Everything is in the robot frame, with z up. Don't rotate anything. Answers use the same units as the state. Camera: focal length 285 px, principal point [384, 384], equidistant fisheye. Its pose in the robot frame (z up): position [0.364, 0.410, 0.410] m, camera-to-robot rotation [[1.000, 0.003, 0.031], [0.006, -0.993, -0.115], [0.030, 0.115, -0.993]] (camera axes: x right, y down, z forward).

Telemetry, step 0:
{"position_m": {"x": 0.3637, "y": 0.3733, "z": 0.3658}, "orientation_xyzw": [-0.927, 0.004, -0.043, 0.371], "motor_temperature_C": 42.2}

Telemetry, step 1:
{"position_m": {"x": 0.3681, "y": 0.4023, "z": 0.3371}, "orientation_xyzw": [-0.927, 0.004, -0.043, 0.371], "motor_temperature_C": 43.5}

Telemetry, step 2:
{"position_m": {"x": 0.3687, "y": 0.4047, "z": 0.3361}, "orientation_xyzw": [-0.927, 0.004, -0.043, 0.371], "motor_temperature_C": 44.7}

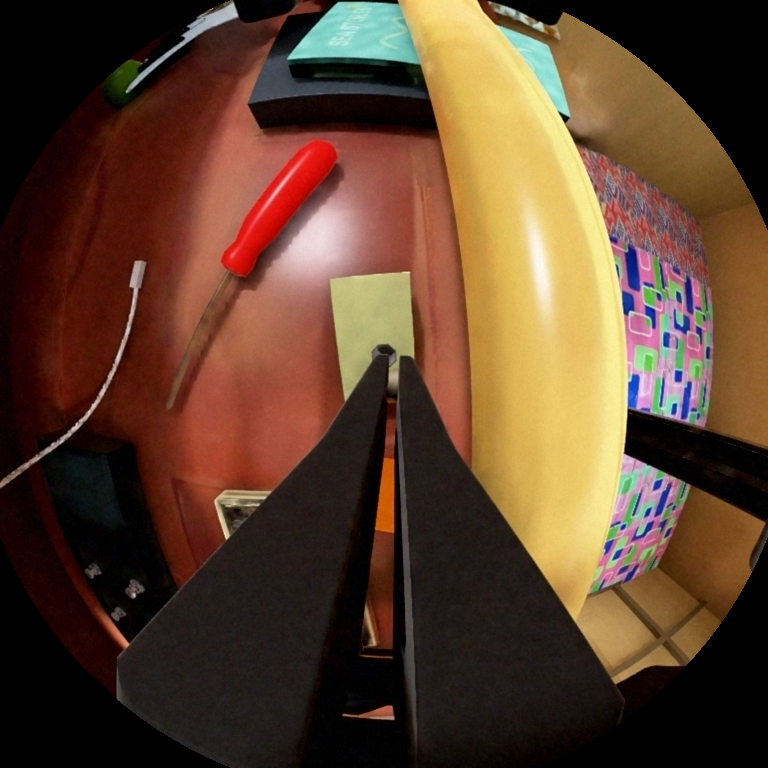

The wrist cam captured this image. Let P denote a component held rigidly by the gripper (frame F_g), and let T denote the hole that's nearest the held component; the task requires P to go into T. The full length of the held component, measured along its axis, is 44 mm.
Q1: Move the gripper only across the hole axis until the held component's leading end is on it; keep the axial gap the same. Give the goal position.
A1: {"x": 0.3631, "y": 0.4071, "z": 0.3361}

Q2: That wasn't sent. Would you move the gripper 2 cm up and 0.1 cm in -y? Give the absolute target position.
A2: {"x": 0.3687, "y": 0.4037, "z": 0.3561}

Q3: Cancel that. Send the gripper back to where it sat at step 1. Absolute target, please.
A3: {"x": 0.3681, "y": 0.4023, "z": 0.3371}
